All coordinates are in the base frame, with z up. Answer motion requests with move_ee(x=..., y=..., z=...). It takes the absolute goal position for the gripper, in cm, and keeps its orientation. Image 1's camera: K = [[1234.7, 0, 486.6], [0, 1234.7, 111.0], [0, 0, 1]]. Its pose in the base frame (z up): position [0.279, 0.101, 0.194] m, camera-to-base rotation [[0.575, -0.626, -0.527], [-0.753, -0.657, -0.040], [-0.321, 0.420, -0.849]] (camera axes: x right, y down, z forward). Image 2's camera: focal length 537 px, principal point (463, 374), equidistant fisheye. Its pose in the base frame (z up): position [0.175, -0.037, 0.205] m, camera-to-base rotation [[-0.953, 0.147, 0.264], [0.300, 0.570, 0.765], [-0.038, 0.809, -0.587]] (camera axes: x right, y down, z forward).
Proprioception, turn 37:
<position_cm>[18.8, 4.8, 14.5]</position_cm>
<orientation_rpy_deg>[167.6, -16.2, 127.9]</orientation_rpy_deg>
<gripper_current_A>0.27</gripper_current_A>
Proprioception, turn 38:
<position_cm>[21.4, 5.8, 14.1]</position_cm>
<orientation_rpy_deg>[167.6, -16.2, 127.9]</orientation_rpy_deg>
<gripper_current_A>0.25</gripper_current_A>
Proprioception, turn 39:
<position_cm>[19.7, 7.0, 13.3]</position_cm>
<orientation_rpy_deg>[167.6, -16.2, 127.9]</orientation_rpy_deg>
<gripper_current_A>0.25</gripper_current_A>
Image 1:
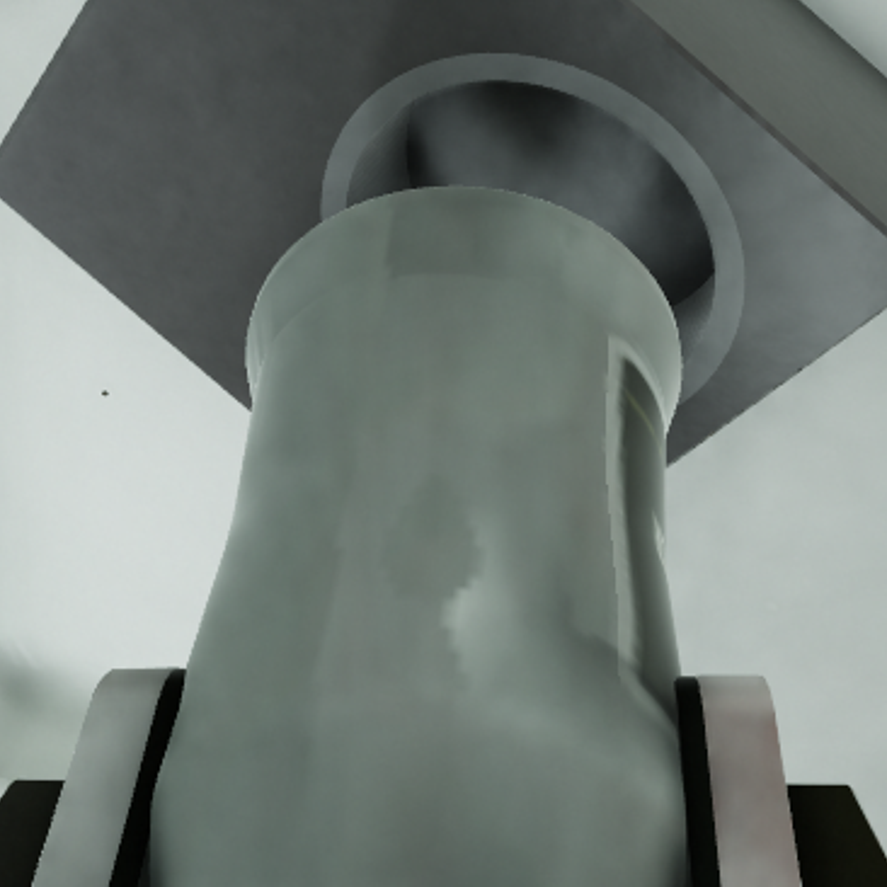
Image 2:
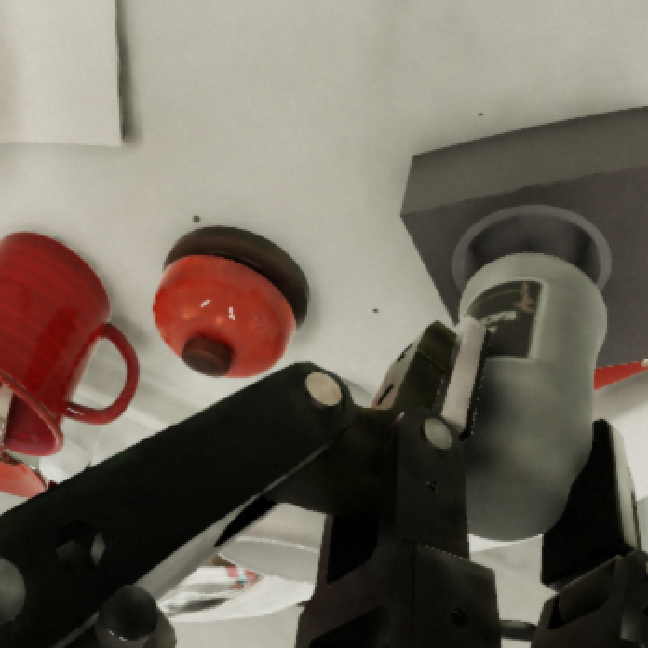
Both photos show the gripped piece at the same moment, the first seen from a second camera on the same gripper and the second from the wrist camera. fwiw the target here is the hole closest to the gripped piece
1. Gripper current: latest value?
0.25 A
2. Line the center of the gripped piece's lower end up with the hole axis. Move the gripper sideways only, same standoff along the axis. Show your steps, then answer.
Now at [19.7, 7.0, 13.3]
Move by [-0.1, 0.0, 0.0]
x: 19.7 - 0.1 = 19.6
y: 7.0 + 0.0 = 7.0
z: 13.3 + 0.0 = 13.3
Answer: move_ee(x=19.6, y=7.0, z=13.3)
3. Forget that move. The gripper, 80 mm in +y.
move_ee(x=19.7, y=15.0, z=13.3)
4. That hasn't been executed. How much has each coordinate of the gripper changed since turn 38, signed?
[-1.7, 1.2, -0.8]
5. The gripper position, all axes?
[19.7, 7.0, 13.3]
